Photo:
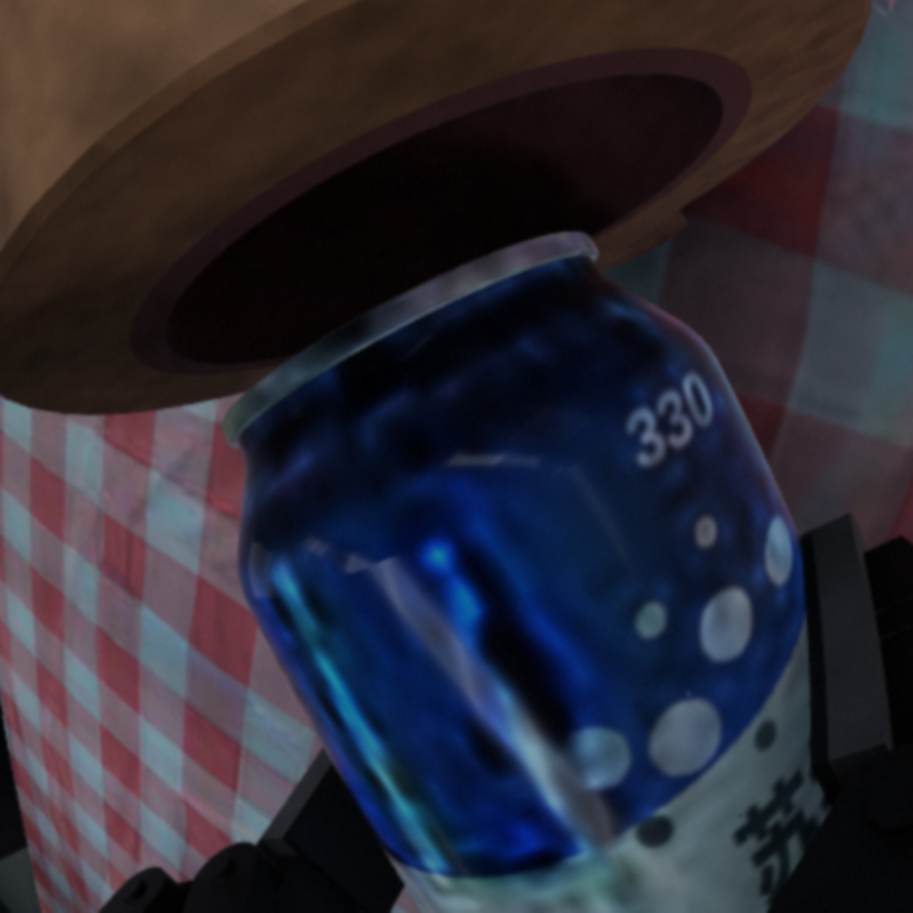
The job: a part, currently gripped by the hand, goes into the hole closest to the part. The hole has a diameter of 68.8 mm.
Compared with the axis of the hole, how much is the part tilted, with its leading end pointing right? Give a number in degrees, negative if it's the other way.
-5
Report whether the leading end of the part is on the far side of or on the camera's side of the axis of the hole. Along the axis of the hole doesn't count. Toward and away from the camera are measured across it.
Far side
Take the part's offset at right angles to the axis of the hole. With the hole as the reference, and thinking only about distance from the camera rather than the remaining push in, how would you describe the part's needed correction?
Closer to the camera
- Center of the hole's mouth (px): [455, 246]
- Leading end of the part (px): [408, 338]
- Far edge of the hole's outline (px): [465, 298]
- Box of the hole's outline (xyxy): [166, 73, 722, 363]
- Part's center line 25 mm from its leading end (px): [496, 509]
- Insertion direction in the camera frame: [-0.37, -0.92, 0.15]
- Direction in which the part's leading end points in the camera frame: [-0.45, -0.88, 0.15]
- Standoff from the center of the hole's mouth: 6 mm
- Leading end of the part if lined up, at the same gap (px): [475, 292]
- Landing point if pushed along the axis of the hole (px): [391, 297]
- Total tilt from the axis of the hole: 5°
